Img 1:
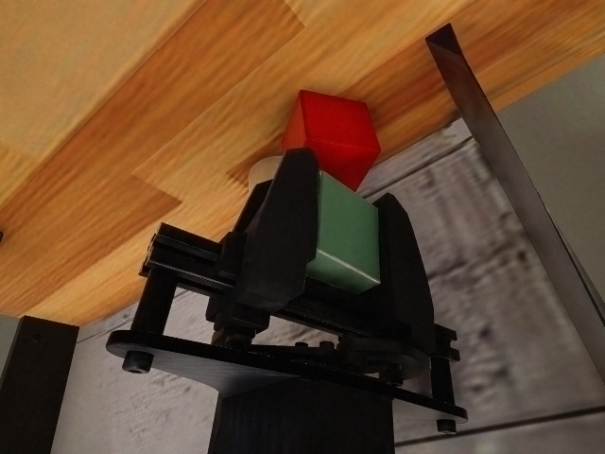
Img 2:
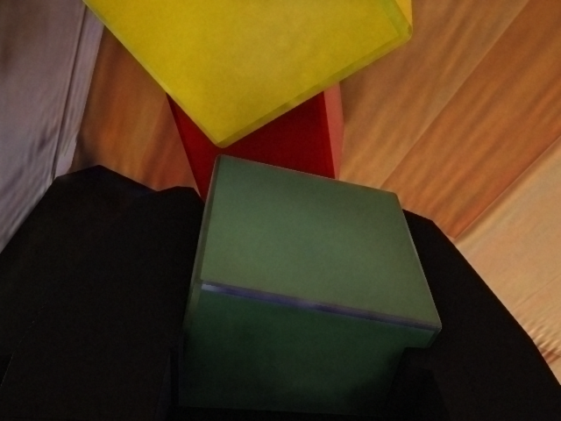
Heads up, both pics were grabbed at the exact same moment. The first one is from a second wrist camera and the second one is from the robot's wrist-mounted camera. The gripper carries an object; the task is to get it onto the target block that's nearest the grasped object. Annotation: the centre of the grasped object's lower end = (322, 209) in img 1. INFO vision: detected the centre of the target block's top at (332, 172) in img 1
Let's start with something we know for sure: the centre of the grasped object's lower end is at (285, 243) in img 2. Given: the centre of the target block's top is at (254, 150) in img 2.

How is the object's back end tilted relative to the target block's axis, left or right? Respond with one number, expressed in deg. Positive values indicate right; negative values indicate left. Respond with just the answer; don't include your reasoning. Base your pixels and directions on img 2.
7
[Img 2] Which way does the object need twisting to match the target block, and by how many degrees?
Counterclockwise, 24°
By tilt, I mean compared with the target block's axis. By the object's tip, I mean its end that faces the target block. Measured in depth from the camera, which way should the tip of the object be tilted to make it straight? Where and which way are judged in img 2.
Toward the camera
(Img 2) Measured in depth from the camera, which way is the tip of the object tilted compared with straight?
Away from the camera
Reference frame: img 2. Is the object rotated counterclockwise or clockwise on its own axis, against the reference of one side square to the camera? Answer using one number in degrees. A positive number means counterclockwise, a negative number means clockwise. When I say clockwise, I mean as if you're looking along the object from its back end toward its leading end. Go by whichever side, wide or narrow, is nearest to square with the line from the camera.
-16
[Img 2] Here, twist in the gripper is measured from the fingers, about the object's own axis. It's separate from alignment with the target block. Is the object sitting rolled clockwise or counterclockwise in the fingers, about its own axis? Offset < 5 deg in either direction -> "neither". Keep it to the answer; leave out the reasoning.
Clockwise
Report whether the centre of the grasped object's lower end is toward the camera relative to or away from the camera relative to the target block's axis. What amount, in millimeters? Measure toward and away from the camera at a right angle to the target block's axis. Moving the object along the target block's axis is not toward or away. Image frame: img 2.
0.5 mm away
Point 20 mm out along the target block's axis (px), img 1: (340, 212)
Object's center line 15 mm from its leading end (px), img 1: (321, 246)
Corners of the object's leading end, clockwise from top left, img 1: (264, 208), (322, 168), (383, 210), (323, 241)
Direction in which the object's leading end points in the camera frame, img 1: [0.07, -0.83, 0.56]
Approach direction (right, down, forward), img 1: [-0.11, -0.82, 0.57]
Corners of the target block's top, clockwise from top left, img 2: (161, 90), (320, 76), (337, 204), (202, 209)
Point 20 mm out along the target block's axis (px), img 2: (233, 217)
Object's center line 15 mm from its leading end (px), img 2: (287, 308)
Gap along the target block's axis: 22.6 mm
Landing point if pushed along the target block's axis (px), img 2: (301, 164)
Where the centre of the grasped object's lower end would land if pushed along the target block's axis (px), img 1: (314, 162)
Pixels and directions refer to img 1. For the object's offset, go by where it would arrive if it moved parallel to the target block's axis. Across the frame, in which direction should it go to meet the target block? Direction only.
right
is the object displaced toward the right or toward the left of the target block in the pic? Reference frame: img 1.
toward the left
